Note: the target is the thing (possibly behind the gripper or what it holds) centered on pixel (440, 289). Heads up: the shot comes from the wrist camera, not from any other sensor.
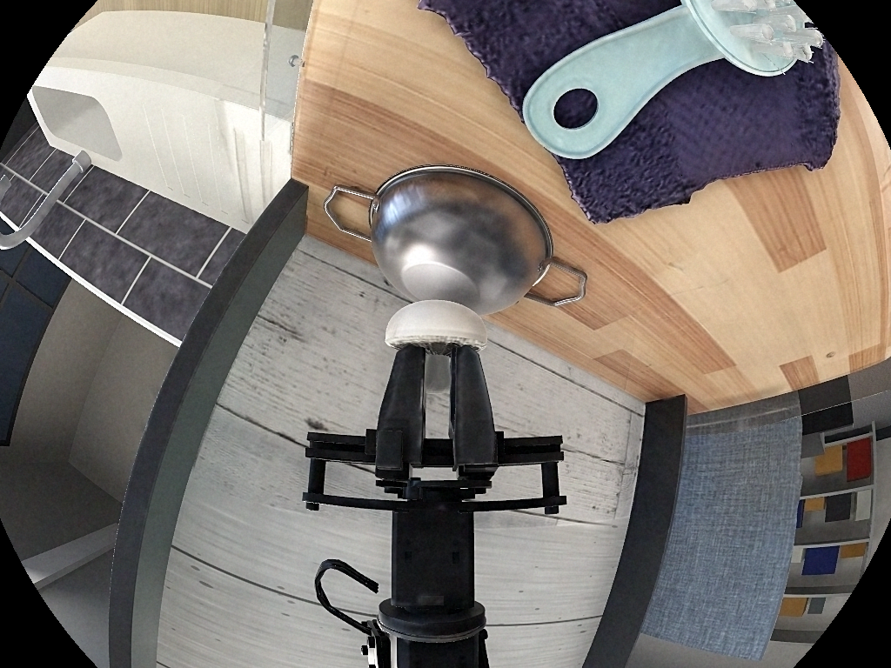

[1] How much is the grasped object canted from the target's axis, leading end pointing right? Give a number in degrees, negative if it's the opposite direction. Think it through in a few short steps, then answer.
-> Leading end at x=438, y=305
30 mm back along its center line: x=434, y=371
If it were straight, that would be at x=418, y=364
The difference has a component of 18.2 px right
At about 2.33 px/mm, that's 18.2 / 2.33 = 7.8 mm
Its rear end leans asin(7.8 / 30) = 15° that way, so its leading end points left
=> -15

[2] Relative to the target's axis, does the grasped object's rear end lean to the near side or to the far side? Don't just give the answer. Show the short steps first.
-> If it were straight, the grasped object would be seen about 61° from end-on
It's seen about 74° from end-on
Its rear end leans 74 - 61 = 13° to the far side, so its leading end points to the near side
=> far side

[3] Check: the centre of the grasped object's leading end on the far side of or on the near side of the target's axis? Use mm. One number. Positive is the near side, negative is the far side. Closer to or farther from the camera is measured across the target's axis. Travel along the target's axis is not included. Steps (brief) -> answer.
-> Leading end at x=438, y=305, target at x=440, y=289
Gap along the axis ≈ 8.2 mm
Pushed straight on, it lands at x=444, y=290
Its miss has a component of 0.5 px to the near side
Scale that way ≈ 1.12 px/mm
Offset = 0.5 / 1.12 = 0.4 mm
=> 0.4
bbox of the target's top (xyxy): [396, 259, 486, 314]
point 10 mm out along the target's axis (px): x=433, y=307
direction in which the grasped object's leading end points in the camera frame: [0.05, -0.98, 0.19]
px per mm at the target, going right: 2.1
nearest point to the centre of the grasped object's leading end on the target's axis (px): x=435, y=304
